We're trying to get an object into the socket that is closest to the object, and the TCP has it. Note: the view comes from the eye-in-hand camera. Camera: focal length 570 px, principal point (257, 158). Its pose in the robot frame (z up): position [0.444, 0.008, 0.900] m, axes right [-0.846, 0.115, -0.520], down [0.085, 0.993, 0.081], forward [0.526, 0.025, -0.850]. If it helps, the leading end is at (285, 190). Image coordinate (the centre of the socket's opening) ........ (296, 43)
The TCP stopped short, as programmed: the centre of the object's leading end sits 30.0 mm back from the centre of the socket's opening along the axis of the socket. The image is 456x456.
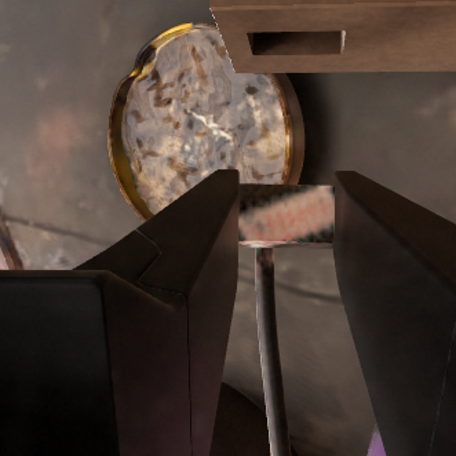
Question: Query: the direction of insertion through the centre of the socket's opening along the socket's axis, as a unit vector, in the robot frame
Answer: [0.00, -0.97, -0.26]
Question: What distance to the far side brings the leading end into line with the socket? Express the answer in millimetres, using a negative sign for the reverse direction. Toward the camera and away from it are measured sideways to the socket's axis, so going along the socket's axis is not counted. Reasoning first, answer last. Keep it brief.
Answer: Leading end at (285, 190), socket at (296, 43)
Gap along the axis ≈ 30.0 mm
Pushed straight in, it lands at (287, 39)
Its miss has a component of 4.4 px to the near side
Scale that way ≈ 1.98 px/mm
Offset = 4.4 / 1.98 = 2.2 mm
Answer: 2.2
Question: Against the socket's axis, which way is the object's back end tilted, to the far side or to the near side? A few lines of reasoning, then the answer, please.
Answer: If it were straight, the object would be seen about 82° from end-on
It's seen about 78° from end-on
Its back end leans 82 - 78 = 4° to the near side, so its leading end points to the far side
Answer: Near side
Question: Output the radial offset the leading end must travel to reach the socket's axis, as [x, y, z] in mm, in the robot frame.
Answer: [-0.5, 0.7, -2.7]
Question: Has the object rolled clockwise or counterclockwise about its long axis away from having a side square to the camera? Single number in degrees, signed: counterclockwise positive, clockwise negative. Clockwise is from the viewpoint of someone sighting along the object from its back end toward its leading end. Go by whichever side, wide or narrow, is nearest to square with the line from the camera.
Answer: 3
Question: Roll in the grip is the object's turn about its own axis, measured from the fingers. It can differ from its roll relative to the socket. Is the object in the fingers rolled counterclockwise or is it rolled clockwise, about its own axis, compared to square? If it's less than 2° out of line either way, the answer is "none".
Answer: Counterclockwise
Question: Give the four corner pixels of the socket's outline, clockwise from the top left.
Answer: (246, 32), (345, 30), (342, 54), (252, 55)
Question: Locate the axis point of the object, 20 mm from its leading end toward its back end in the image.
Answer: (282, 299)
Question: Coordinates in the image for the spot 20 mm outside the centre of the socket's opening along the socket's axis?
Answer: (295, 140)
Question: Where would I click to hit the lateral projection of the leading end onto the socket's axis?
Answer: (295, 191)
